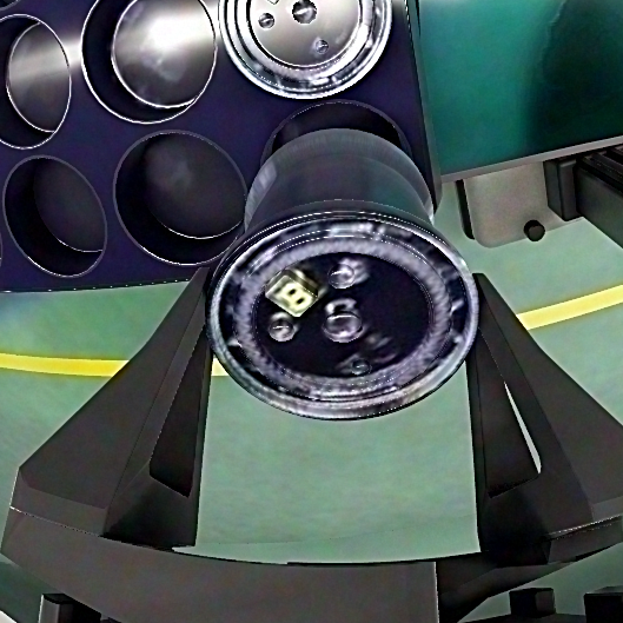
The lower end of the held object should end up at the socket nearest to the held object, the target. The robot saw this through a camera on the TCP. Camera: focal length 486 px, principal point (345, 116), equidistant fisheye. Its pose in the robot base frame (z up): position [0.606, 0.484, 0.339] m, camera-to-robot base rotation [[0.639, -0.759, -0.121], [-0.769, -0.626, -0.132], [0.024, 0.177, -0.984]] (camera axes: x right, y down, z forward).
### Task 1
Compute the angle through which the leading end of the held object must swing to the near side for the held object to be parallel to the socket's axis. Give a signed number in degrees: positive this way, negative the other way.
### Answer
-4
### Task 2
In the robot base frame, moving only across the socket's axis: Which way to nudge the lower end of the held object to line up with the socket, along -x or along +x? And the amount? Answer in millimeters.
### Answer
0.6 mm -x
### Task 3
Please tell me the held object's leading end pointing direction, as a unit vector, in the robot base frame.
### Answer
[0.05, 0.04, -1.00]
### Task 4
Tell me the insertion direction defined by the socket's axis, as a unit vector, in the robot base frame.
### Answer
[0.00, 0.00, -1.00]
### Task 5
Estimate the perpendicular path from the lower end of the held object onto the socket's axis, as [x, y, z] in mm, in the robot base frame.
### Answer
[-0.6, 0.0, 0.0]
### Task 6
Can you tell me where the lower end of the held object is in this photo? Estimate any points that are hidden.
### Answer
(339, 214)
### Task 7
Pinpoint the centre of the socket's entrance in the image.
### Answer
(336, 174)
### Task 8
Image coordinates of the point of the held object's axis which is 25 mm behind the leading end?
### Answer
(340, 246)
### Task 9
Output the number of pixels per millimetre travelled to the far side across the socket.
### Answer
1.9
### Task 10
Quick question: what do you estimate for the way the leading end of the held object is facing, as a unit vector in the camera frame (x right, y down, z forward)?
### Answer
[-0.03, -0.24, 0.97]
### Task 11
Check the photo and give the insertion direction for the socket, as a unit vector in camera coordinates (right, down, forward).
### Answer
[-0.02, -0.18, 0.98]
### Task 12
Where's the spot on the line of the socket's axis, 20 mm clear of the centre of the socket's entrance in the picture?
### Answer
(337, 187)
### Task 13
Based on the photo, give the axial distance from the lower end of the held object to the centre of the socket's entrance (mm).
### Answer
54.6
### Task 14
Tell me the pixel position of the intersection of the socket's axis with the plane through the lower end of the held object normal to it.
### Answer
(338, 215)
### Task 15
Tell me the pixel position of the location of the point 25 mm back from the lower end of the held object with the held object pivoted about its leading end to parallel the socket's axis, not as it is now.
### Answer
(340, 241)
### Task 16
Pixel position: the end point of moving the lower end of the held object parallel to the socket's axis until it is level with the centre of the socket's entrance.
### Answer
(337, 173)
